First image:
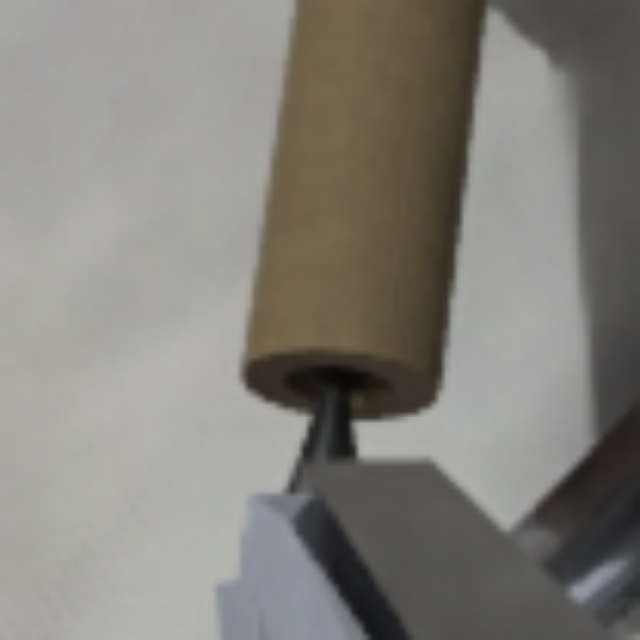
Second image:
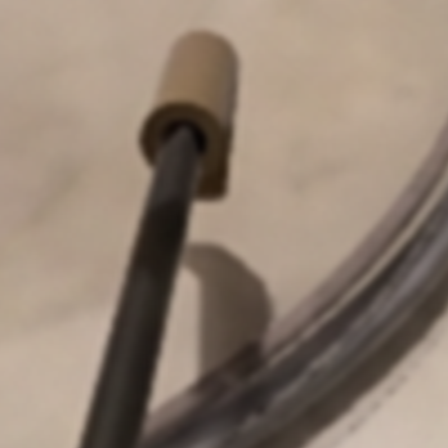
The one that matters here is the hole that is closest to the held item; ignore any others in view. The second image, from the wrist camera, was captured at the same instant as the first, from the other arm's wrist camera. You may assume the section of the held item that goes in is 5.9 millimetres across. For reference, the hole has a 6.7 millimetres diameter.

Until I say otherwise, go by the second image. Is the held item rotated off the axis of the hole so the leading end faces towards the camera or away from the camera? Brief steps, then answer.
Leading end at (186, 132)
50 mm back along its center line: (136, 336)
If it were straight, that would be at (148, 279)
The difference has a component of 60.0 px away from the camera
At about 8.22 px/mm, that's 60.0 / 8.22 = 7.3 mm
Its back end leans asin(7.3 / 50) = 8° that way, so its leading end points towards the camera
Answer: towards

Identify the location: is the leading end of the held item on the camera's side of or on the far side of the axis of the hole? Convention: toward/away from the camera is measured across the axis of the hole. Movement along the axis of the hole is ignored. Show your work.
The second image: leading end at (186, 132), hole at (182, 142)
The first image: leading end at (335, 390), hole at (338, 386)
Let g be the gap along the axis, d the offset away from the second image's camera, and s the offset to the right in the second image
s ≈ 0.1 mm
In the second image it looks -1.5 mm out along the axis: 0.33 g + 0.94 d = -1.5
In the first image it looks 0.3 mm out along the axis: 0.93 g + 0.36 d - 0.05 s = 0.3
Solving: g = 1.1 mm, d = -2.0 mm
Answer: camera's side

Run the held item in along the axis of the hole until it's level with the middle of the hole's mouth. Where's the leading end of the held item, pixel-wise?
(186, 129)

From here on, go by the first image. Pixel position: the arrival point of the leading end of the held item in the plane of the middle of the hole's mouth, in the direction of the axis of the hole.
(337, 374)

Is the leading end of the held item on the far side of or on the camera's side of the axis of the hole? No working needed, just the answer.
camera's side
